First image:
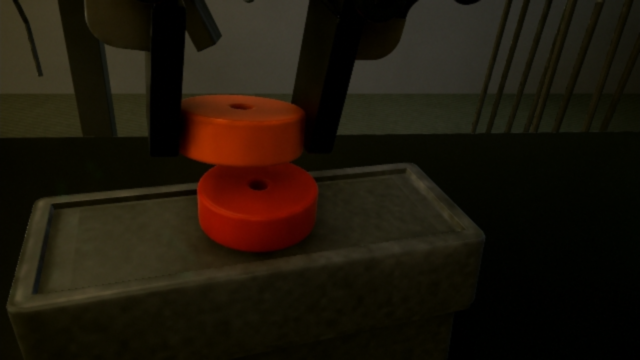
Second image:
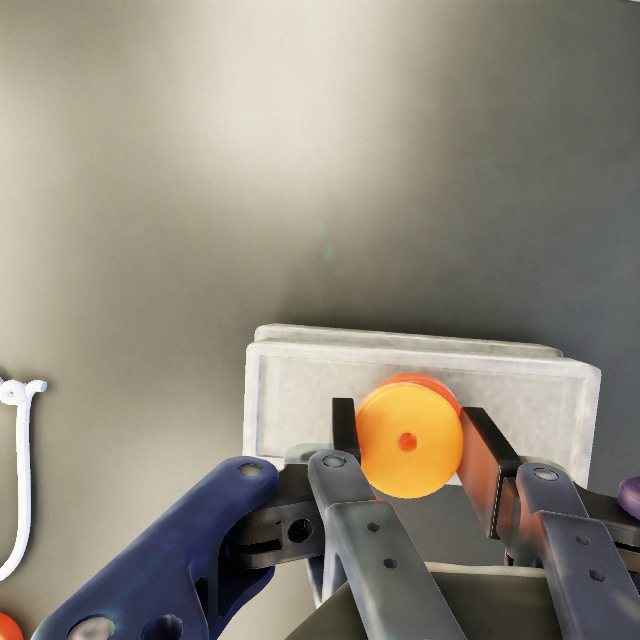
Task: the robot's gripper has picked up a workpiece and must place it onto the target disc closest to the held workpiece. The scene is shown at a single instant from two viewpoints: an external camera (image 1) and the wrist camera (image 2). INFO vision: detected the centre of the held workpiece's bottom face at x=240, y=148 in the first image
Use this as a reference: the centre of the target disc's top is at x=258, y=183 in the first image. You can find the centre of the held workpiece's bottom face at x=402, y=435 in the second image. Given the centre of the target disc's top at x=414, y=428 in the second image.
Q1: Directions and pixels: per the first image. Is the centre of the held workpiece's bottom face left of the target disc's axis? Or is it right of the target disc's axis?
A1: left

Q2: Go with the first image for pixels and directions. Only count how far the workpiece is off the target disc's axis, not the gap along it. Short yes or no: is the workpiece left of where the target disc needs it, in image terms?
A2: Yes

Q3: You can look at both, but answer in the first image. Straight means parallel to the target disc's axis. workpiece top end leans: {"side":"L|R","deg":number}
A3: {"side":"R","deg":2}

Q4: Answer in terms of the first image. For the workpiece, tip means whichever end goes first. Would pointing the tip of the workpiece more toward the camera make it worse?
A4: Yes
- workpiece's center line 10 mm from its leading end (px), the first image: x=241, y=112
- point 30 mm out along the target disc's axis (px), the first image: x=259, y=81
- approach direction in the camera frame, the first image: [-0.07, 0.86, 0.50]
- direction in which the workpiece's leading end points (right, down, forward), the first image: [-0.09, 0.94, 0.33]
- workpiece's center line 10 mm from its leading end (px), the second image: x=407, y=441
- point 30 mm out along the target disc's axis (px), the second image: x=423, y=463
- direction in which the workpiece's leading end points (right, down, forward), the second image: [0.00, 0.03, 1.00]
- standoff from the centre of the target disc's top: 11.0 mm
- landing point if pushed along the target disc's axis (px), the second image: x=400, y=423
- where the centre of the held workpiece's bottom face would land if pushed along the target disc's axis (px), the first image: x=240, y=183

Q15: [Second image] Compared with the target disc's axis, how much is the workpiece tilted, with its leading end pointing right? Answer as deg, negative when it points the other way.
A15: -7
